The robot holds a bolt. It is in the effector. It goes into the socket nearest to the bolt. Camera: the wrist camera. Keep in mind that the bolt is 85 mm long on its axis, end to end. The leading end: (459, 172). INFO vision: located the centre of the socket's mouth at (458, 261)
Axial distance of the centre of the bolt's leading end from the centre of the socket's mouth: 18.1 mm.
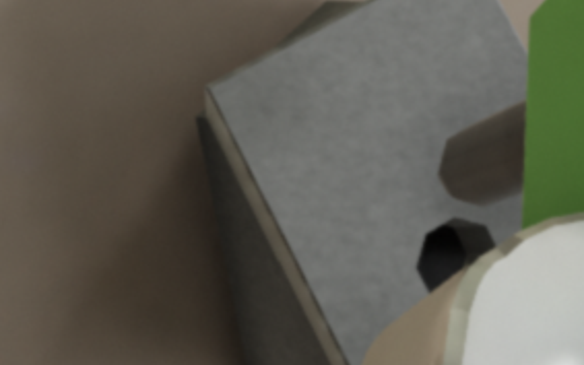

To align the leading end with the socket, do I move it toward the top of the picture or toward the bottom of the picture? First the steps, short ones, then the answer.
Leading end at (459, 172), socket at (458, 261)
Gap along the axis ≈ 18.1 mm
Pushed straight in, it lands at (437, 179)
Its miss has a component of 82.3 px toward the top of the picture
Scale that way ≈ 8.85 px/mm
Offset = 82.3 / 8.85 = 9.3 mm
Answer: down
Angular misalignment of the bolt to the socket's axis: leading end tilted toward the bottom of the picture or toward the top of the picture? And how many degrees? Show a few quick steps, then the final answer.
Leading end at (459, 172)
10 mm back along its center line: (496, 157)
If it were straight, that would be at (473, 168)
The difference has a component of 12.0 px toward the top of the picture
At about 10.05 px/mm, that's 12.0 / 10.05 = 1.2 mm
Its tail end leans asin(1.2 / 10) = 7° that way, so its leading end points toward the bottom of the picture
Answer: down, 7°
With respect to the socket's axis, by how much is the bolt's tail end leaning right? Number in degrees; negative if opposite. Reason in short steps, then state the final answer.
Leading end at (459, 172)
10 mm back along its center line: (496, 157)
If it were straight, that would be at (473, 168)
The difference has a component of 23.0 px right
At about 9.62 px/mm, that's 23.0 / 9.62 = 2.4 mm
Its tail end leans asin(2.4 / 10) = 14° that way, so its leading end points left
Answer: 14
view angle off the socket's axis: 8°
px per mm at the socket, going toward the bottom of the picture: 9.0
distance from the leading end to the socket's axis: 9.8 mm
